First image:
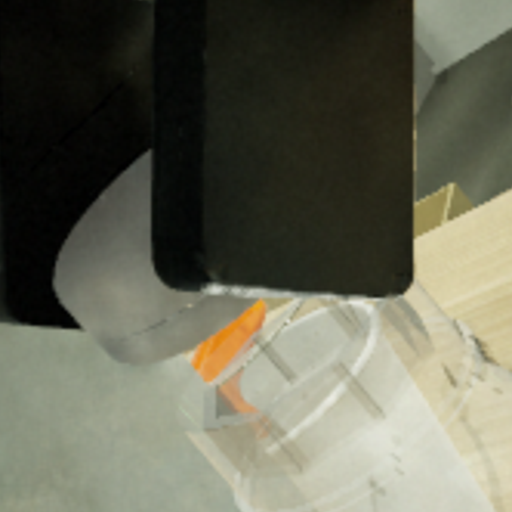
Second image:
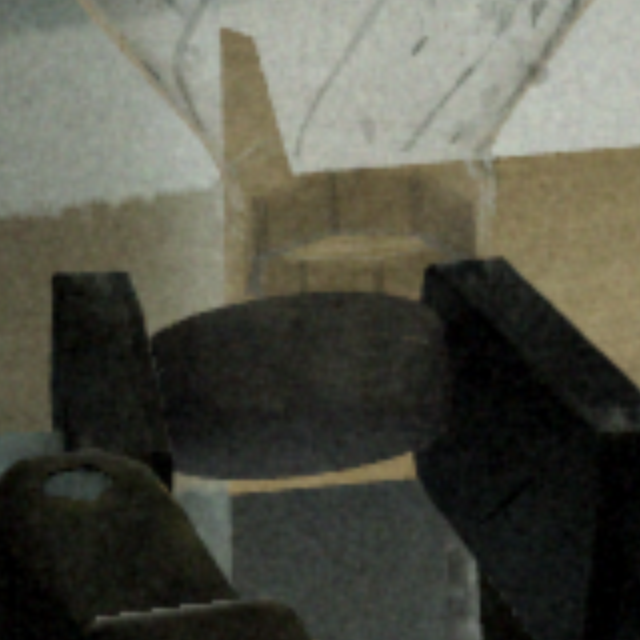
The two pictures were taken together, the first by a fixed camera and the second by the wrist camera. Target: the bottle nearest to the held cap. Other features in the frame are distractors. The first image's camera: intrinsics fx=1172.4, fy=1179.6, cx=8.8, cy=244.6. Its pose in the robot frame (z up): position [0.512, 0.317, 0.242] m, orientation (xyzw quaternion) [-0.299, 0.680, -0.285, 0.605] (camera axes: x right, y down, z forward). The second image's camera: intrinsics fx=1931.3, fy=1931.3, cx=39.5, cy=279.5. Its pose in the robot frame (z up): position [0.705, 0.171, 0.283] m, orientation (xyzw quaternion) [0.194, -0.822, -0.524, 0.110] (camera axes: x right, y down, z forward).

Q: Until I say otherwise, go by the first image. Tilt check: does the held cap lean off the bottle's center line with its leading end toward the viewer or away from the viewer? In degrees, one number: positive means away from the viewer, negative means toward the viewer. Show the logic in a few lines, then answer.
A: If it were straight, the held cap would be seen about 77° from end-on
It's seen about 68° from end-on
Its rear end leans 77 - 68 = 9° toward the viewer, so its leading end points away from the viewer
Final answer: 9

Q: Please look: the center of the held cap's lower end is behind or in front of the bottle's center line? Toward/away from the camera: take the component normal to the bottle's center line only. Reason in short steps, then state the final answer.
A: The first image: leading end at (214, 264), bottle at (291, 347)
The second image: leading end at (286, 340), bottle at (358, 278)
Let g be the gap along the axis, d the offset away from the first image's camera, and s the offset to the right in the first image
s ≈ -0.4 mm
In the first image it looks 10.4 mm out along the axis: 0.95 g + 0.32 d = 10.4
In the second image it looks -6.4 mm across the axis (right is positive): -0.72 d + 0.7 s = -6.4
Solving: g = 8.1 mm, d = 8.5 mm
Final answer: Behind
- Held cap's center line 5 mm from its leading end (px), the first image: (181, 226)
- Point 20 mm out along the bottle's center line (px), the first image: (145, 175)
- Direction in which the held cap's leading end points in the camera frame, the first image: [0.67, 0.70, 0.25]
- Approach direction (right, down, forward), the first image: [0.65, 0.75, 0.10]
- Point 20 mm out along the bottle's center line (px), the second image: (369, 489)
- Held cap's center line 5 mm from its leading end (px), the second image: (294, 396)
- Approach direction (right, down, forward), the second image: [0.02, -0.90, 0.43]
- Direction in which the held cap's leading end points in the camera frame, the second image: [-0.08, -0.94, 0.33]
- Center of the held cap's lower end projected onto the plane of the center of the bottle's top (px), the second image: (283, 255)
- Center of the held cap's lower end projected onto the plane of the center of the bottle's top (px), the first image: (268, 328)

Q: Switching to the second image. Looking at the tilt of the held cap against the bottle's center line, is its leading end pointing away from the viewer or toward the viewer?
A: Toward

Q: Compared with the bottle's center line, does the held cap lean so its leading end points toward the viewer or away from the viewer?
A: Toward
